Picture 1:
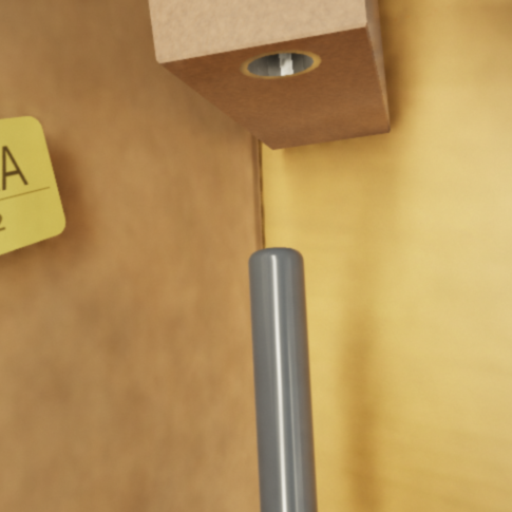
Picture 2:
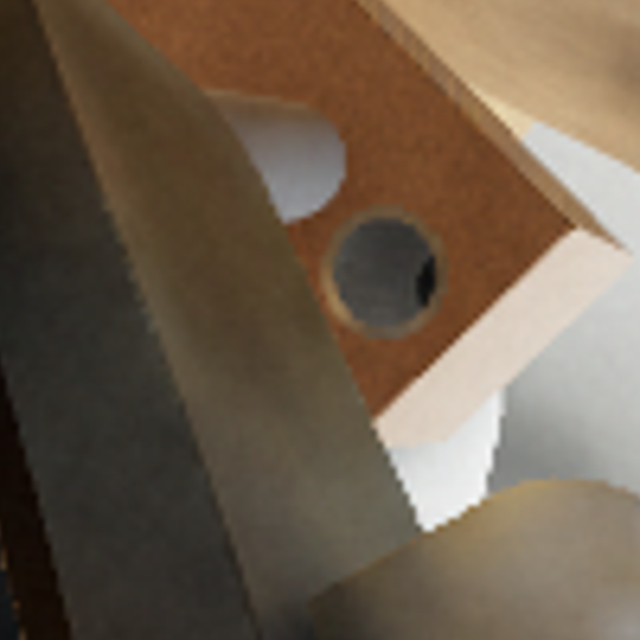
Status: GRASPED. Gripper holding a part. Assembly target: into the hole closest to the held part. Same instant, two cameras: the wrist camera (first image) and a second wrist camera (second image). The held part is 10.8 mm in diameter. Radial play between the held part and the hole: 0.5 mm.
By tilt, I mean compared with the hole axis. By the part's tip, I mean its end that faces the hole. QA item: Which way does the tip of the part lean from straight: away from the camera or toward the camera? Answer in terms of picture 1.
The tip leans 11° away from the camera.

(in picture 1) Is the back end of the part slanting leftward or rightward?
It slants leftward.

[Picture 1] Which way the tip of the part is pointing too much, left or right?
It points too much to the right.

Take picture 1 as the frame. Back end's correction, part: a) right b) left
a

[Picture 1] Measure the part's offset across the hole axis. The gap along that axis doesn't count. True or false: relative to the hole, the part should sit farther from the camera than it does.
False

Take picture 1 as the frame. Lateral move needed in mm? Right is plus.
4.9 mm

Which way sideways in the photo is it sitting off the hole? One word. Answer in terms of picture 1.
left

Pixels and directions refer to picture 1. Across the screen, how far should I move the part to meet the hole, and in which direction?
4.9 mm to the right
